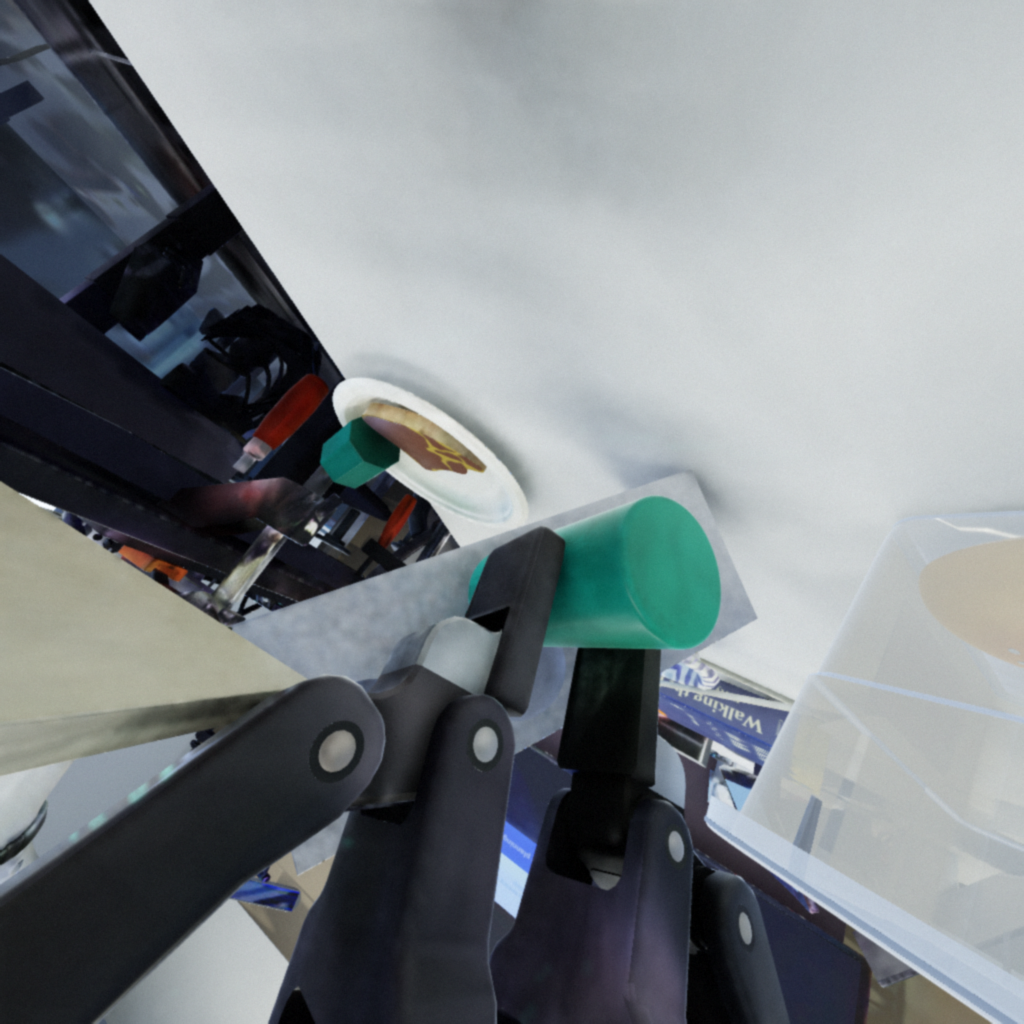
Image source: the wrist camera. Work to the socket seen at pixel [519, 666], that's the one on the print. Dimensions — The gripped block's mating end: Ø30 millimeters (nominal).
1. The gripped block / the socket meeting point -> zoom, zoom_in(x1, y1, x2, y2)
zoom_in(340, 420, 740, 820)
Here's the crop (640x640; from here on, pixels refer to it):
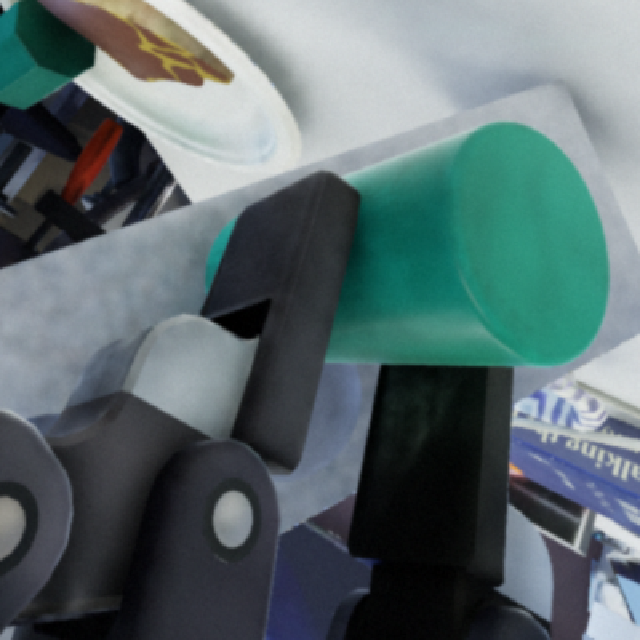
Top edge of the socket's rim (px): (303, 314)
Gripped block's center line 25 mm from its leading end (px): (351, 269)
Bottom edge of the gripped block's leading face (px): (259, 361)
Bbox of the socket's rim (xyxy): [209, 313, 360, 481]
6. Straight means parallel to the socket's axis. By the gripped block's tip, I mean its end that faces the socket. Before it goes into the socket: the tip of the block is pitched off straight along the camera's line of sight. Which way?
Toward the lens
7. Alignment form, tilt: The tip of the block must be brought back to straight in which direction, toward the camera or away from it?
The tip must be brought back 15.4° away from the camera.
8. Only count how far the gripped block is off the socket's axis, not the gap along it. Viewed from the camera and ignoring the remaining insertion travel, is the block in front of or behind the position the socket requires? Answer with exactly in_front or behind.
in_front
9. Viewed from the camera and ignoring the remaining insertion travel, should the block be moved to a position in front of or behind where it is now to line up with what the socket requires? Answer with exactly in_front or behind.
behind
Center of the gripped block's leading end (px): (270, 282)
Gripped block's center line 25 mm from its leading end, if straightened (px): (312, 278)
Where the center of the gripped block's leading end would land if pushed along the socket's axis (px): (262, 283)
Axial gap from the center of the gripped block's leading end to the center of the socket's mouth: 6 mm
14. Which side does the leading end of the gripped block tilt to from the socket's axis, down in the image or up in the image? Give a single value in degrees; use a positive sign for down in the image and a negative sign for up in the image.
7.1
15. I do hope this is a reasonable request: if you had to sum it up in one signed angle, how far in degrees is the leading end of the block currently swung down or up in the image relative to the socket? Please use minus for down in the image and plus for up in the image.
-7.1°
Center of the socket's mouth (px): (287, 394)
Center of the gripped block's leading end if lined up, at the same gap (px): (297, 399)
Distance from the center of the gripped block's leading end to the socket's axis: 23 mm
